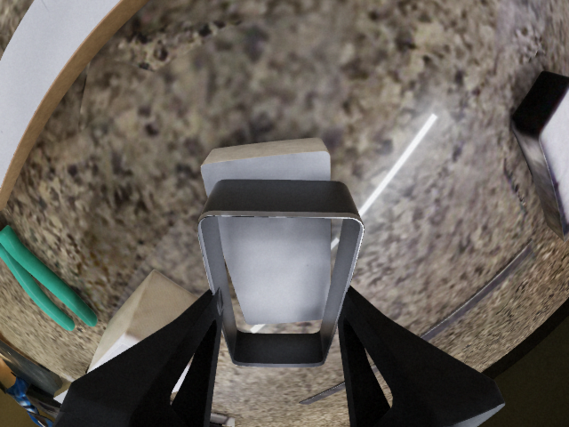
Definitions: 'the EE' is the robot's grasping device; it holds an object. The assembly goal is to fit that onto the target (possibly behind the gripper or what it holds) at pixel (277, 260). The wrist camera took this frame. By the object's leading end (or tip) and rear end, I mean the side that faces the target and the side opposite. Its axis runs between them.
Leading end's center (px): (279, 278)
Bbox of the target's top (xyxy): [198, 149, 331, 325]
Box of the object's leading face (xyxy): [210, 178, 351, 333]
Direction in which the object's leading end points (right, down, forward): [-0.01, -0.55, 0.83]
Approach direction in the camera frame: [-0.02, -0.53, 0.85]
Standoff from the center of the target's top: 3 mm
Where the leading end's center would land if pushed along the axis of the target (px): (279, 274)
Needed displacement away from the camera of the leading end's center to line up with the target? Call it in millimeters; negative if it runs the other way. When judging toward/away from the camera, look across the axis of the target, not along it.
-9
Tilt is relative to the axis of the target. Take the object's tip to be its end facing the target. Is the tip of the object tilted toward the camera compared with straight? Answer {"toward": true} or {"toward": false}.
{"toward": true}
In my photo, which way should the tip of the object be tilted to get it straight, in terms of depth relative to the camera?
Away from the camera
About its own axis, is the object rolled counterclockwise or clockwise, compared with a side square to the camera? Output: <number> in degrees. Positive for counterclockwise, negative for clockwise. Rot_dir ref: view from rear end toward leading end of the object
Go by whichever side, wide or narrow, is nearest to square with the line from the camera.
0
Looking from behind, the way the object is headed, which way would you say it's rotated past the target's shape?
Clockwise.
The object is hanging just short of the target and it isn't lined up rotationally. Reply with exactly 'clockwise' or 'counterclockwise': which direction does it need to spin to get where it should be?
counterclockwise
